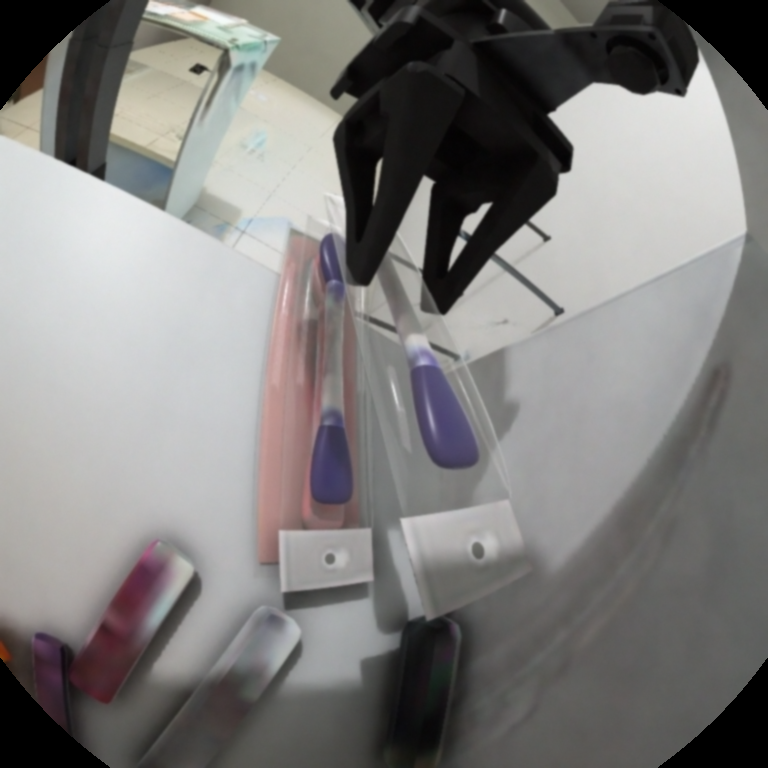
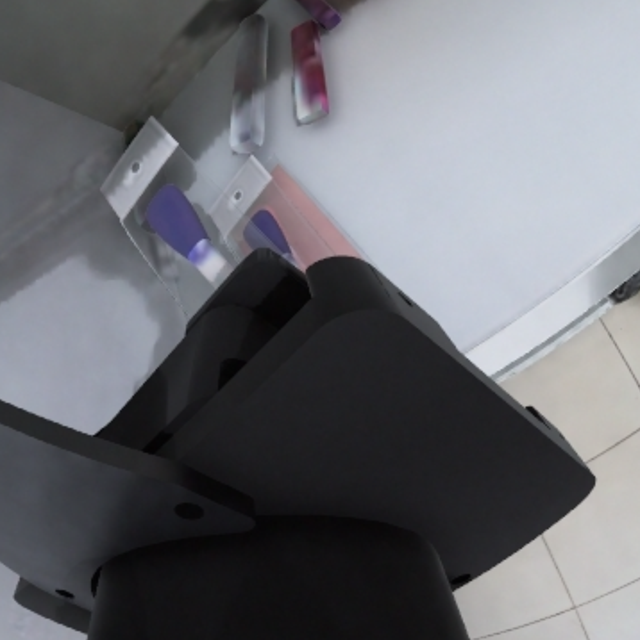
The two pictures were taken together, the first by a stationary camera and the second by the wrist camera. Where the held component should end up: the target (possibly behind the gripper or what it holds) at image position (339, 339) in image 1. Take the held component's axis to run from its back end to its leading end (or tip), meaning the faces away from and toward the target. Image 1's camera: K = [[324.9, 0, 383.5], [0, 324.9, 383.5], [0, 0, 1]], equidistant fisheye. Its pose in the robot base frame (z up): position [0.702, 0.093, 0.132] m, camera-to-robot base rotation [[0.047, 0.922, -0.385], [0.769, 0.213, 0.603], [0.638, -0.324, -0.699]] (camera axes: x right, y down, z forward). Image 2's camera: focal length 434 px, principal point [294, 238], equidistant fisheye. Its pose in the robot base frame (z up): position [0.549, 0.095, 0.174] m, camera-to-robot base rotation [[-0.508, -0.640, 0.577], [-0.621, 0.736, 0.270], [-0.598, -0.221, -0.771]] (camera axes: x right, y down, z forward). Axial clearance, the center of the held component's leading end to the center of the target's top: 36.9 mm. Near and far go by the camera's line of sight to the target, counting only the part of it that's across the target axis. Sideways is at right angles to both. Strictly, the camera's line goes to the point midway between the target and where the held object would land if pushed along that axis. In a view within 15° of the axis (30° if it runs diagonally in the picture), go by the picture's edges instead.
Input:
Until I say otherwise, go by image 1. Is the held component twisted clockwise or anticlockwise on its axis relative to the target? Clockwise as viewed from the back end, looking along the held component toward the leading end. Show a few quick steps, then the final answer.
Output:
Across its leading end, its midline runs from [344, 307] to [437, 336]
Matched to the target, that would run from [344, 306] to [438, 337]
So it's rolled about 2° anticlockwise
Answer: anticlockwise
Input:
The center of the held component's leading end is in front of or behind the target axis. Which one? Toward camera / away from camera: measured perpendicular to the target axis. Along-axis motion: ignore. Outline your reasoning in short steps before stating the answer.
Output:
Image 1: leading end at [395, 323], target at [339, 339]
Image 2: leading end at [250, 300], target at [323, 324]
Let g be the gap along the axis, d the offset away from image 1's camera, and s the offset downward in image 1
s ≈ 8.6 mm
In image 1 it looks 20.5 mm out along the axis: 0.68 g + 0.73 d - 0.03 s = 20.5
In image 2 it looks -5.6 mm across the axis (down is positive): 1.0 d + 0.06 s = -5.6
Solving: g = 37.1 mm, d = -6.1 mm
Answer: in front
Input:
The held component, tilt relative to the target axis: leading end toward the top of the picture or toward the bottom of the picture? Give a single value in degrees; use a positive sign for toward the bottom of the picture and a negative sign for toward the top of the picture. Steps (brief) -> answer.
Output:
Leading end at [395, 323]
10 mm back along its center line: [411, 304]
If it were straight, that would be at [414, 311]
The difference has a component of 6.8 px toward the top of the picture
At about 2.77 px/mm, that's 6.8 / 2.77 = 2.5 mm
Its back end leans asin(2.5 / 10) = 14° that way, so its leading end points toward the bottom of the picture
Answer: 14
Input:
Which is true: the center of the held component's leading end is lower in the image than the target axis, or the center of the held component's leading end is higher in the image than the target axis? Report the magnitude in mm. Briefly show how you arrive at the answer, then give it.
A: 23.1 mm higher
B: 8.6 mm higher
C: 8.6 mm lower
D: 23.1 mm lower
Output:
Leading end at [395, 323], target at [339, 339]
Gap along the axis ≈ 36.9 mm
Pushed straight on, it lands at [342, 359]
Its miss has a component of 18.6 px toward the bottom of the picture
Scale that way ≈ 2.16 px/mm
Offset = 18.6 / 2.16 = 8.6 mm
Answer: C
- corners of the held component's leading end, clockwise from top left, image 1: [321, 200], [384, 227], [528, 571], [423, 621]
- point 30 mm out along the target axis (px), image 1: [379, 308]
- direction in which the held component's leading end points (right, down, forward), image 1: [-0.53, 0.57, 0.63]
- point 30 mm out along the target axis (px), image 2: [279, 319]
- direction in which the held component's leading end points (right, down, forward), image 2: [0.39, 0.11, 0.92]
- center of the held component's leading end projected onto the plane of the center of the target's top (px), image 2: [308, 310]
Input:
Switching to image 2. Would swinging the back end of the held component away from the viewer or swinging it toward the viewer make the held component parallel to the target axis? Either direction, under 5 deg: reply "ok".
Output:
away
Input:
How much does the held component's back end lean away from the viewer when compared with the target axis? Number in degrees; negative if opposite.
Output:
-15
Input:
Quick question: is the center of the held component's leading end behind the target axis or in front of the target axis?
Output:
behind
